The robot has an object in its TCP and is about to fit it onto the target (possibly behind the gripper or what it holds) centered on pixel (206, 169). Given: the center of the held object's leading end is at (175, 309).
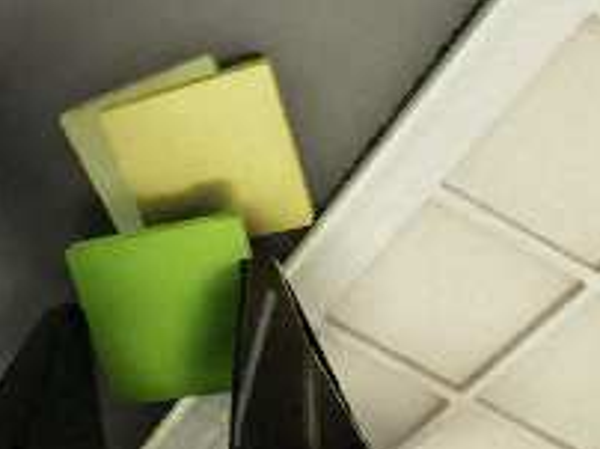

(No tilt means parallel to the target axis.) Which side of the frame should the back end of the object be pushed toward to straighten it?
Right
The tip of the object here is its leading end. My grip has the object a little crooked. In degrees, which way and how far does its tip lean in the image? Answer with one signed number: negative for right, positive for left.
-5°
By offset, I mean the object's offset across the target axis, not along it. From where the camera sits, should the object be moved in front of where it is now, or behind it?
in front
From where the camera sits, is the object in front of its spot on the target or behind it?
behind
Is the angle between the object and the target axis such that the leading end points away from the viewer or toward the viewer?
away
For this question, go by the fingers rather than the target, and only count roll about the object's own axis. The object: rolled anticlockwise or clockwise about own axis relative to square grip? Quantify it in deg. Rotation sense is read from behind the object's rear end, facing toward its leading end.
2° clockwise
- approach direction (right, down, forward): [0.23, -0.50, 0.83]
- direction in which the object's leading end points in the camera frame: [0.27, -0.31, 0.91]
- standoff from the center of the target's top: 13.1 mm
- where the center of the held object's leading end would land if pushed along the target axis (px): (189, 262)
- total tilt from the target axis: 12°
